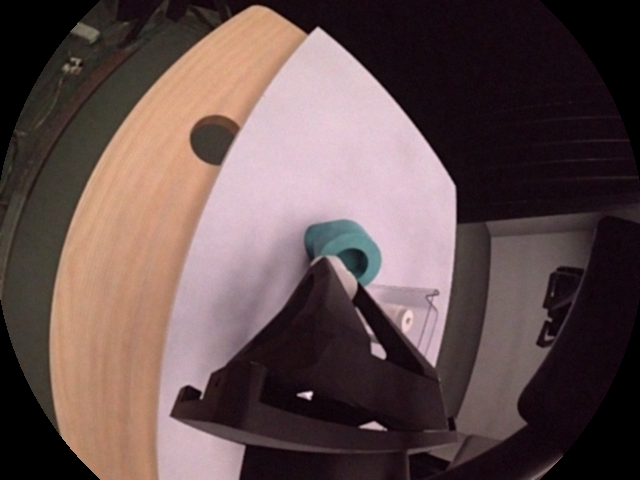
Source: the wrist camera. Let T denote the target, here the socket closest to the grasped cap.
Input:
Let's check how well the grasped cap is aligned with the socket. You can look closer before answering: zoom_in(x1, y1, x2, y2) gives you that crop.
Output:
zoom_in(260, 210, 400, 350)
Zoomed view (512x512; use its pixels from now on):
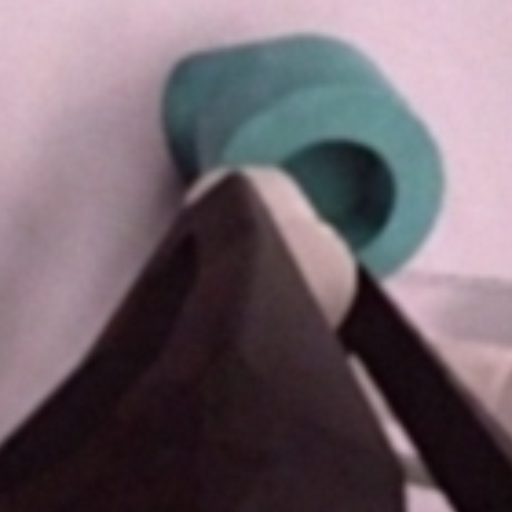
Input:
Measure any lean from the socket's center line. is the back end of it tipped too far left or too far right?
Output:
right
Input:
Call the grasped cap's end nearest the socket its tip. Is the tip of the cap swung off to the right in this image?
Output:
No.
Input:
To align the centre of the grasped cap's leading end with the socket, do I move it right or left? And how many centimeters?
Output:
right, 1.7 cm
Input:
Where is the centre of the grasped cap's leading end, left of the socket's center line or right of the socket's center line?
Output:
left
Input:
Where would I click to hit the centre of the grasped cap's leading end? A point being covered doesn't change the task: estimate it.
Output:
(243, 223)
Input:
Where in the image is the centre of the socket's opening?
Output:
(330, 202)
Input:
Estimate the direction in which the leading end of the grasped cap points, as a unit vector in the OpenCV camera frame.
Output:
[-0.16, -0.30, 0.94]
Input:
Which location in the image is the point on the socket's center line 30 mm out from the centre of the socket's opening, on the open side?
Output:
(368, 289)
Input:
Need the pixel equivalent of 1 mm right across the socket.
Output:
5.2
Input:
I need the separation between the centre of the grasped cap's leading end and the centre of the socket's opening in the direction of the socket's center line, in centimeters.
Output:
0.4 cm
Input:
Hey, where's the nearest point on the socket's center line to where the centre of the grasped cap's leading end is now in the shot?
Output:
(334, 211)
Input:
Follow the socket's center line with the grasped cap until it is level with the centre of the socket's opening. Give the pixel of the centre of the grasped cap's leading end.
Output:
(240, 213)
